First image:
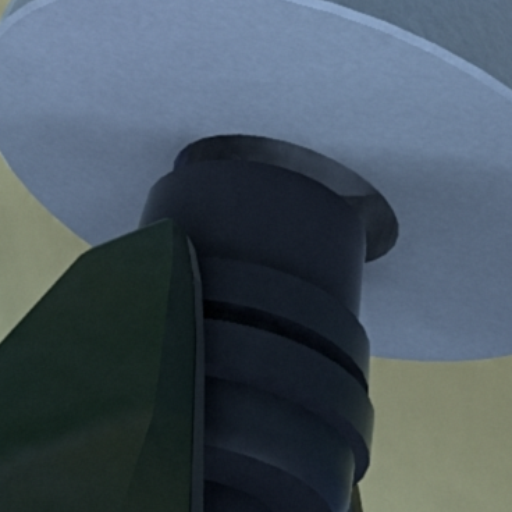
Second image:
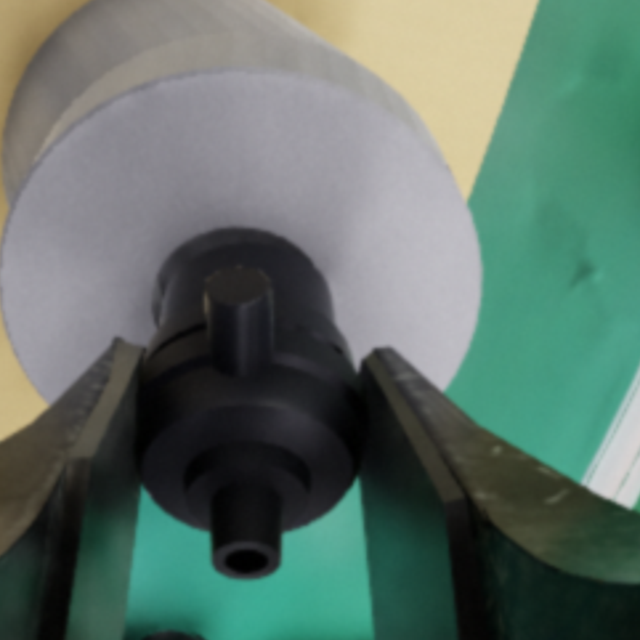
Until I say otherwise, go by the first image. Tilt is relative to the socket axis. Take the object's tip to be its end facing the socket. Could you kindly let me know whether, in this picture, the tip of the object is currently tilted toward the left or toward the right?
The tip is tilted toward the left.

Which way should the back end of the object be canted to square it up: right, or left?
It should be canted left.

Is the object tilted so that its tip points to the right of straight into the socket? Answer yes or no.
no

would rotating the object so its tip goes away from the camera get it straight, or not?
no

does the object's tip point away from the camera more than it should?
yes

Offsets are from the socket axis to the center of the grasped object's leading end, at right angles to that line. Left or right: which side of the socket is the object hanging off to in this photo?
left
